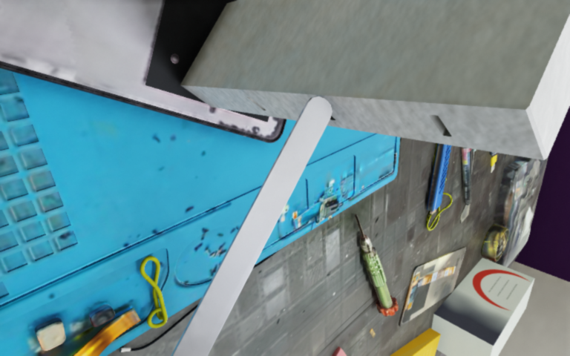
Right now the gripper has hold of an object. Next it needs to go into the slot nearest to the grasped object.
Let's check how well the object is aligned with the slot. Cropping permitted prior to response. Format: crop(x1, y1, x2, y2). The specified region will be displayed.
crop(200, 50, 400, 250)
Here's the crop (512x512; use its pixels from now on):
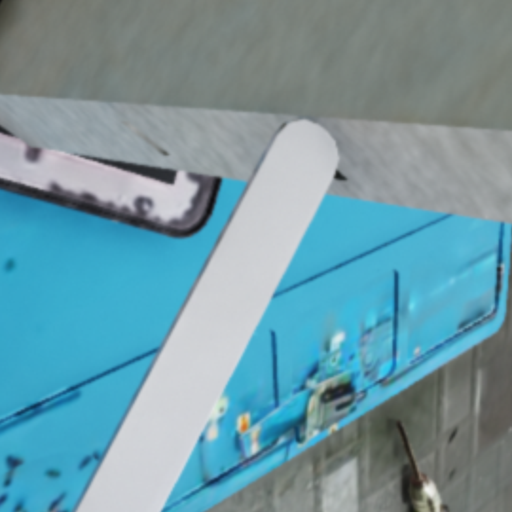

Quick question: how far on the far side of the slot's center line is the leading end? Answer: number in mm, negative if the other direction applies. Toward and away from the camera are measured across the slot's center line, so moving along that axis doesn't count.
-9

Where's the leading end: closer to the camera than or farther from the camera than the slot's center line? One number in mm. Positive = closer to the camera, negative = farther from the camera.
9
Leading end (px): [319, 126]

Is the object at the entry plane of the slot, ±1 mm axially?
Yes
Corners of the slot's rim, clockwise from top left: [290, 137], [304, 138], [349, 181], [335, 179]
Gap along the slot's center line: 0 mm
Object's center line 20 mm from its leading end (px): [214, 325]
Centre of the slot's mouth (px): [320, 159]

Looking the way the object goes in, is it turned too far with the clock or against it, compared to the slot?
Against it

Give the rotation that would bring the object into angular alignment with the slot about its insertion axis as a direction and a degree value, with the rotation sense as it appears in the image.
clockwise 17 deg
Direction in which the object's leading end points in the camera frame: [0.46, -0.88, 0.10]
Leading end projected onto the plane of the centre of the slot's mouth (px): [321, 122]
